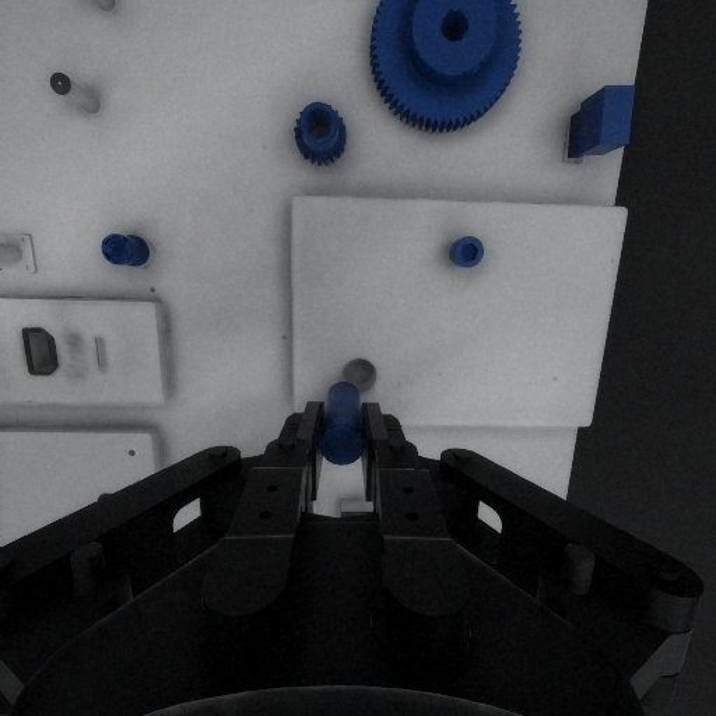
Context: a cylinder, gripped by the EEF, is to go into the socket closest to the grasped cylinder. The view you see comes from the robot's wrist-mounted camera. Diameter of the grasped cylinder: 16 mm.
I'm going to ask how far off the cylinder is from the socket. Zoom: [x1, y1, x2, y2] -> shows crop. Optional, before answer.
[260, 310, 410, 460]
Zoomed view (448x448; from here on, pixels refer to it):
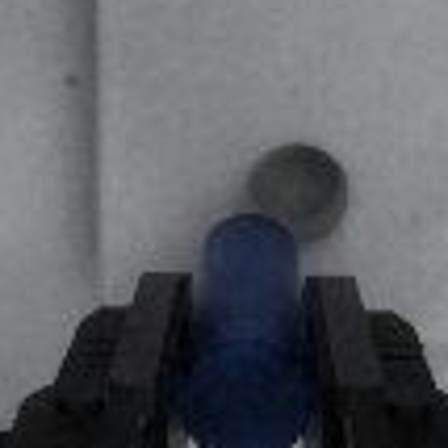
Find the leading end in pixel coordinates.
(249, 260)
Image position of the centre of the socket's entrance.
(296, 195)
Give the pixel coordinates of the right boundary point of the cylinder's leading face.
(299, 256)
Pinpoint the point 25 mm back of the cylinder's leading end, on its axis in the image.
(248, 320)
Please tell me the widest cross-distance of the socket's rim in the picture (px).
105
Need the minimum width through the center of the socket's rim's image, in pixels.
100
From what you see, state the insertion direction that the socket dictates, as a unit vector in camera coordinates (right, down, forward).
[-0.04, -0.22, 0.97]
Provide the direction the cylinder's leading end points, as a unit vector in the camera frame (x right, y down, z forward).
[-0.03, -0.24, 0.97]
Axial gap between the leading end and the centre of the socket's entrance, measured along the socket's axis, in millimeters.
3.1 mm
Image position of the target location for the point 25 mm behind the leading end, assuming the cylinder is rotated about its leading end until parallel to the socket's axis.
(249, 317)
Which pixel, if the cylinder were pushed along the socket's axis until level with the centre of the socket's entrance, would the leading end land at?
(249, 253)
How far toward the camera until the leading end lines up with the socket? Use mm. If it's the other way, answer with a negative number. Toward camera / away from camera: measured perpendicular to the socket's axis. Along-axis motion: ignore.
9.2
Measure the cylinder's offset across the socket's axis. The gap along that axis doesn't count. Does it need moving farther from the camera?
No.
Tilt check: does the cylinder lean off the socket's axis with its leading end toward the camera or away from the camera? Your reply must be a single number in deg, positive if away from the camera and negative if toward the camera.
-1.0
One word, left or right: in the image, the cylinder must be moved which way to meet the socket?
right
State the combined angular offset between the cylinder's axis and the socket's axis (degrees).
1.1
